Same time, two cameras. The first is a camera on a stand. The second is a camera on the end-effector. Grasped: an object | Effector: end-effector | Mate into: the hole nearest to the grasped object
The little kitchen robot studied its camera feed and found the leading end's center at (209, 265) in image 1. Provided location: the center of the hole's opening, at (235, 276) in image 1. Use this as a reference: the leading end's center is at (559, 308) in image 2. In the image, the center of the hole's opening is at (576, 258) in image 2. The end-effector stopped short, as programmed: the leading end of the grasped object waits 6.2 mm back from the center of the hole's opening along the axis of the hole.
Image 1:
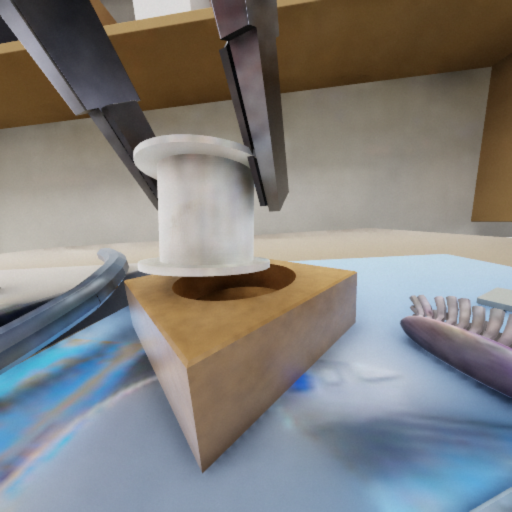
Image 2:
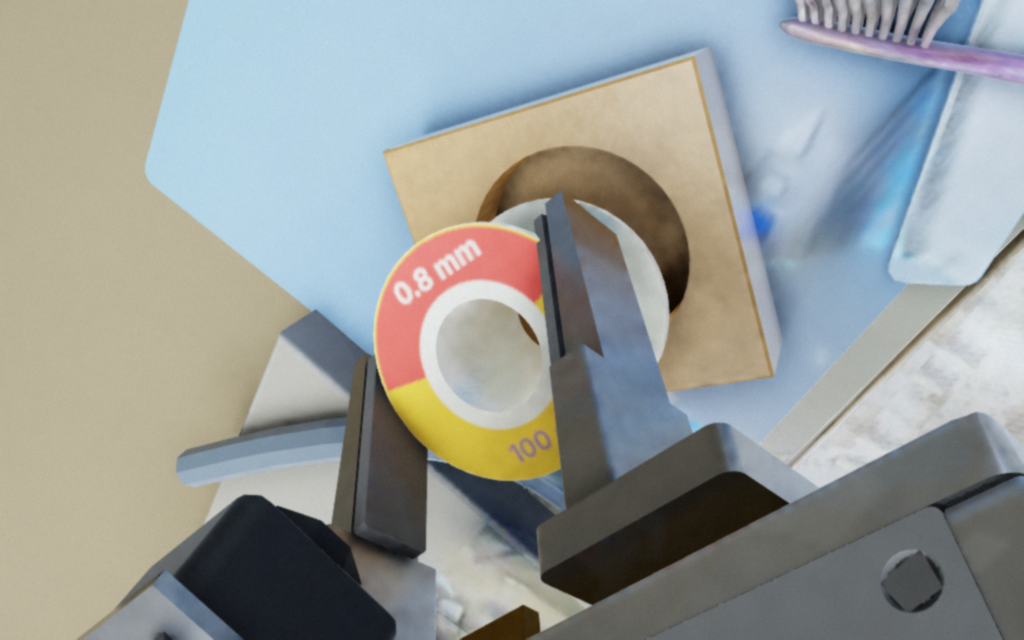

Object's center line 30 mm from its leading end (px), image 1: (208, 190)
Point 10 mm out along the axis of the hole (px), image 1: (233, 253)
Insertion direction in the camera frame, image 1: [0.07, 0.98, 0.18]
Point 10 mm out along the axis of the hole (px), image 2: (563, 271)
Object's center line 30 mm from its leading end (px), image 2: (505, 344)
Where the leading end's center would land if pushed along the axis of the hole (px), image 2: (568, 299)
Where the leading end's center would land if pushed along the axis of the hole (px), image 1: (211, 279)

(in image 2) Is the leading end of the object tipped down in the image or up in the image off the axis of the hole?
Down

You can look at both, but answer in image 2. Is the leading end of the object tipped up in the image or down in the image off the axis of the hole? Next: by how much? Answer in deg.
Down, 6 degrees

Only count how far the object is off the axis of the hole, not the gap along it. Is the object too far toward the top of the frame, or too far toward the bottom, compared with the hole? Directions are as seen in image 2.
Too far toward the bottom

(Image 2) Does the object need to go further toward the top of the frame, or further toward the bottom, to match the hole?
Further toward the top

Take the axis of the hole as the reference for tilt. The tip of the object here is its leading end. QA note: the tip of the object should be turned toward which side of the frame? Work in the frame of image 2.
Left

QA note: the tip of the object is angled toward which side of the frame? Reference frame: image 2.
Right

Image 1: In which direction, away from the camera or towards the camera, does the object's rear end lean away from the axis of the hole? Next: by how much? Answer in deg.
Away, 5 degrees
